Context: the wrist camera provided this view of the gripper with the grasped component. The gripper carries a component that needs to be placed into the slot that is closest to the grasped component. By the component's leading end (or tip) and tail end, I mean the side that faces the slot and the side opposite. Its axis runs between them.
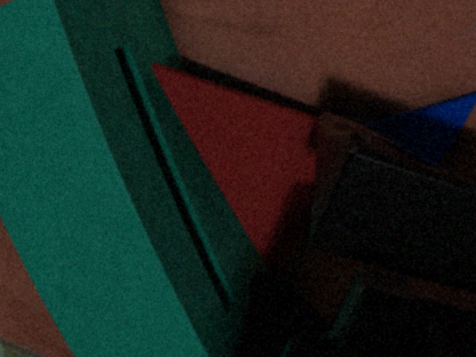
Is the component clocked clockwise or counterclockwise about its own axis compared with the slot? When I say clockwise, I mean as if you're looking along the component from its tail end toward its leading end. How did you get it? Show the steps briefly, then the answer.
Across its leading end, its midline runs from [152, 65] to [277, 279]
Matched to the slot, that would run from [157, 61] to [277, 290]
So it's rolled about 9° counterclockwise
So: counterclockwise
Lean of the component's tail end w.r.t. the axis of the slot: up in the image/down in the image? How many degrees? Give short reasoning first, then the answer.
Leading end at [218, 183]
30 mm back along its center line: [305, 145]
If it were straight, that would be at [307, 160]
The difference has a component of 15.0 px up in the image
At about 3.34 px/mm, that's 15.0 / 3.34 = 4.5 mm
Its tail end leans asin(4.5 / 30) = 9° that way, so its leading end points down in the image
So: up, 9 degrees
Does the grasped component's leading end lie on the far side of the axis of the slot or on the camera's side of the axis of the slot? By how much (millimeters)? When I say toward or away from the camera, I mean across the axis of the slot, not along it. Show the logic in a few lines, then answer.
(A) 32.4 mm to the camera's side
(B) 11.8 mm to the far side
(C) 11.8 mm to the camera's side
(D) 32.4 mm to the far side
Leading end at [218, 183], slot at [176, 186]
Gap along the axis ≈ 8.0 mm
Pushed straight in, it lands at [196, 188]
Its miss has a component of 18.6 px away from the camera
Scale that way ≈ 1.58 px/mm
Offset = 18.6 / 1.58 = 11.8 mm
So: B
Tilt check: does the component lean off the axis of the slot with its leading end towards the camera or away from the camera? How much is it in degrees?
towards, 9 degrees
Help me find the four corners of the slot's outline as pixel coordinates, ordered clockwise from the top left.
[113, 48], [128, 43], [236, 300], [228, 315]
